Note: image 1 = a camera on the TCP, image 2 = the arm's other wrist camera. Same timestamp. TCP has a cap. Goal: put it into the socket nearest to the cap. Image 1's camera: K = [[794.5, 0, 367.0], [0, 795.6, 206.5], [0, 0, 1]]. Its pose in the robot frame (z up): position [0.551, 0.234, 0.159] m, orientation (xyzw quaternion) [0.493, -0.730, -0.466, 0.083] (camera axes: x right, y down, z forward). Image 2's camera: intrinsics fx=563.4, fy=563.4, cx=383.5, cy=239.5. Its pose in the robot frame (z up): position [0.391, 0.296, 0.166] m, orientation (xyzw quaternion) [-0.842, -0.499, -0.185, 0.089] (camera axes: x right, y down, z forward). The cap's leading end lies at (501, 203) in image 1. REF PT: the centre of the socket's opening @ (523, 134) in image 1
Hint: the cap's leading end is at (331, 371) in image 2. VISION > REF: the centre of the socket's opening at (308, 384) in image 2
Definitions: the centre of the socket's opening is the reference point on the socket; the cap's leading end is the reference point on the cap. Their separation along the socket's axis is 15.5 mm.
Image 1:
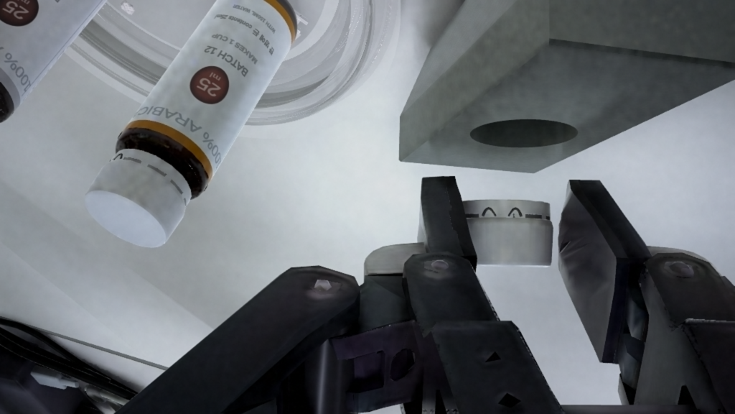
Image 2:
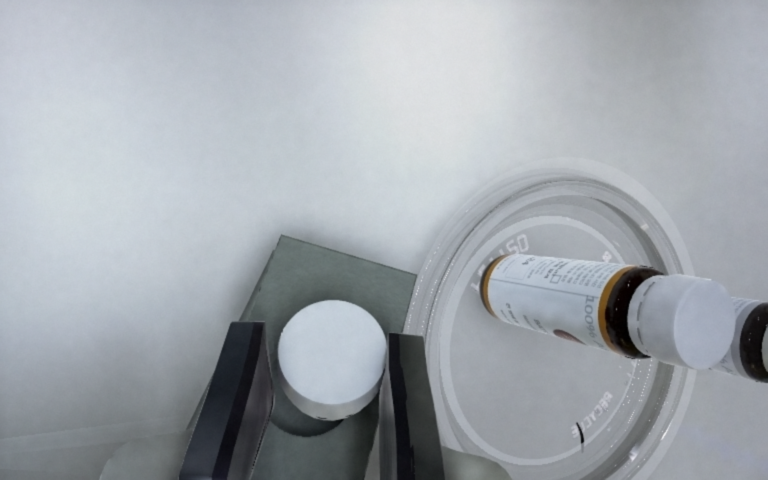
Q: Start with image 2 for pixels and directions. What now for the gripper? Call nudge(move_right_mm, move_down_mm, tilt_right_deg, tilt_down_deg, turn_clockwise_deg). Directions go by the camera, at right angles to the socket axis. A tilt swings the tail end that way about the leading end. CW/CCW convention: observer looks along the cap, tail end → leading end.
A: nudge(-4.8, 0.1, 1, 6, 0)
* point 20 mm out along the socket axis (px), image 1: (523, 224)
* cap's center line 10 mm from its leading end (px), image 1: (500, 249)
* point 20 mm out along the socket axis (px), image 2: (308, 366)
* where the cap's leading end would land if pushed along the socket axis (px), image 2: (328, 384)
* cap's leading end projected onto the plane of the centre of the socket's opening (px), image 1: (501, 133)
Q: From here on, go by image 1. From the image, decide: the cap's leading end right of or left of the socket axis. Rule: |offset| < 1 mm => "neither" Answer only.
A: left
